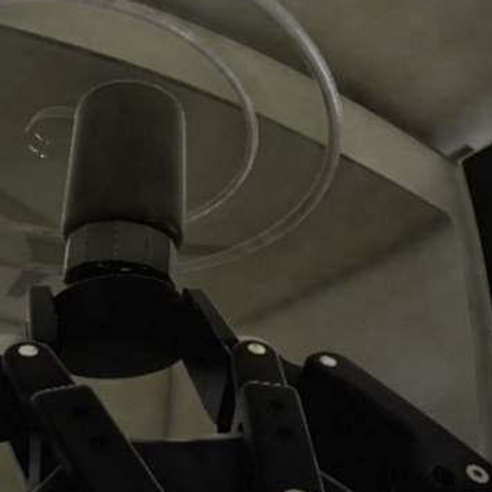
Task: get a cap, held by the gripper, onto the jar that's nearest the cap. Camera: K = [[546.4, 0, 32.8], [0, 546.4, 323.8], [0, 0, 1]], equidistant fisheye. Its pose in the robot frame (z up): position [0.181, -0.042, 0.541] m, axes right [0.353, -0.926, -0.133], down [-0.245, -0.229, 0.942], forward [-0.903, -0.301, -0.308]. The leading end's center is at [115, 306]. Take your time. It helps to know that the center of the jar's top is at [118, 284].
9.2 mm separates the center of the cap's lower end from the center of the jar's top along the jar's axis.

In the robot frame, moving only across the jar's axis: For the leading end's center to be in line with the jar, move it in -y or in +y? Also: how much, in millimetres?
-y, 2.3 mm
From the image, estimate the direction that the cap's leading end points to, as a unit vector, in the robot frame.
[-0.16, 0.08, -0.98]
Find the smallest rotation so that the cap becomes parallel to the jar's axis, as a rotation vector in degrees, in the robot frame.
[-5, -10, 0]
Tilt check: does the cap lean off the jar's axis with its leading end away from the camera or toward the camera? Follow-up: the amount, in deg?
away, 6 deg
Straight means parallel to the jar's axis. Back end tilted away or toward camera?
toward
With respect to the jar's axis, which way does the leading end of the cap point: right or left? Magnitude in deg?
left, 9 deg
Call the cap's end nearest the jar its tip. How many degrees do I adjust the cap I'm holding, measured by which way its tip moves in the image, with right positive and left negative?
9°
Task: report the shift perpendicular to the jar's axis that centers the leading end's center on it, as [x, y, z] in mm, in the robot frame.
[-3.2, -2.3, 0.0]
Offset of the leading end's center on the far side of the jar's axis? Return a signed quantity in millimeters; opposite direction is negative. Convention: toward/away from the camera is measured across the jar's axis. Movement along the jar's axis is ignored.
-3.9
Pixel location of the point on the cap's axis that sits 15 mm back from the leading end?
[118, 350]
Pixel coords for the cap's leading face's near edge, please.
[116, 271]
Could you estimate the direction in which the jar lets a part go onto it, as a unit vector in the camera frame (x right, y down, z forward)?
[0.13, -0.94, 0.31]
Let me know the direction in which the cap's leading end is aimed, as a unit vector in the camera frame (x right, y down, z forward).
[0.00, -0.90, 0.43]
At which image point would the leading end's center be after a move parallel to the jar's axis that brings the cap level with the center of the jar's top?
[117, 279]
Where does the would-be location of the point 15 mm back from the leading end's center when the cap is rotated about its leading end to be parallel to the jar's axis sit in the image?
[110, 352]
